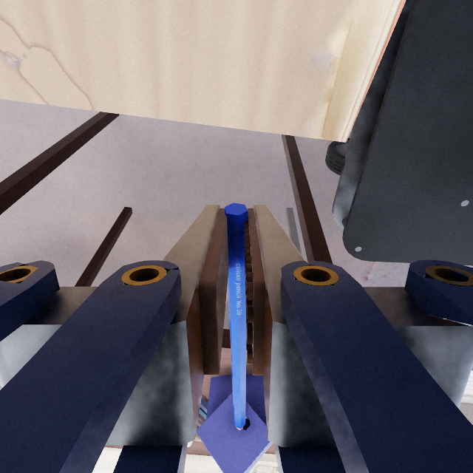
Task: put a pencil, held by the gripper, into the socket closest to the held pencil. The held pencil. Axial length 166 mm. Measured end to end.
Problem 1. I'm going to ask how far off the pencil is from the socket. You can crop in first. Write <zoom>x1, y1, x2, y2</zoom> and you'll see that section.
<zoom>190, 373, 290, 473</zoom>
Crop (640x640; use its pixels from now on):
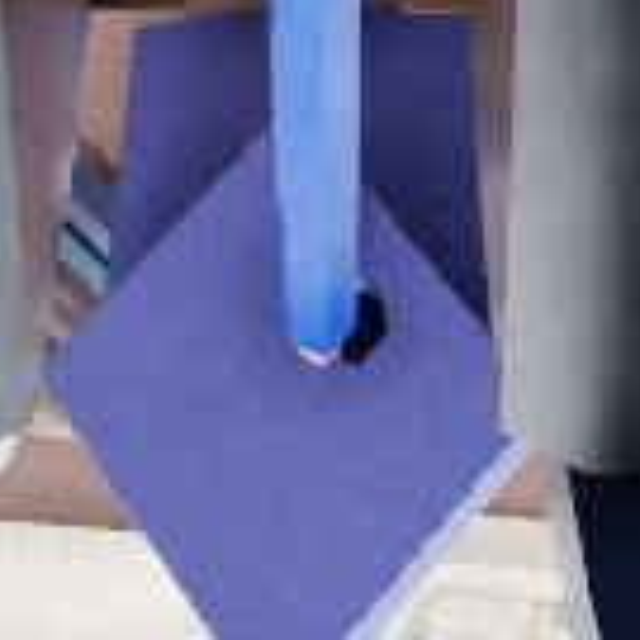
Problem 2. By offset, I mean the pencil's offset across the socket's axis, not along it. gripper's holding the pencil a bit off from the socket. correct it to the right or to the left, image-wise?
to the right
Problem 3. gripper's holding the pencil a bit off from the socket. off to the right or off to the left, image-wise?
to the left
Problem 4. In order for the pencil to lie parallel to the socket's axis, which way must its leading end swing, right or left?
right
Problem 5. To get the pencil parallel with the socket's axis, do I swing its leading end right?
yes
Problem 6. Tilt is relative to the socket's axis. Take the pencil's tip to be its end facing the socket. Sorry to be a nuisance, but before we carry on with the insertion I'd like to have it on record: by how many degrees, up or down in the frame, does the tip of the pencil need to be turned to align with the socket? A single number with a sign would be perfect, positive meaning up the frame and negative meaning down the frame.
+15.3°
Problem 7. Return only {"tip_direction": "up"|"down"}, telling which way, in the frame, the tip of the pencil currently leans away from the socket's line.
{"tip_direction": "down"}
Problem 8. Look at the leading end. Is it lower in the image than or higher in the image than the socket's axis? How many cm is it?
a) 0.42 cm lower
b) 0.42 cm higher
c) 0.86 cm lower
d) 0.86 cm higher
a
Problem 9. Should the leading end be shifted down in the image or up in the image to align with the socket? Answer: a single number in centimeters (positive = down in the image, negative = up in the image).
-0.42
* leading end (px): (319, 364)
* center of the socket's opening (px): (347, 315)
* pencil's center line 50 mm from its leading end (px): (315, 124)
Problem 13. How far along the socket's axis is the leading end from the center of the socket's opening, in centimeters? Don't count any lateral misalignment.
Can't tell exactly when looking along the axis: roughly 0.00 to 0.80 cm. A side view would help.
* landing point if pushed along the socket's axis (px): (321, 365)
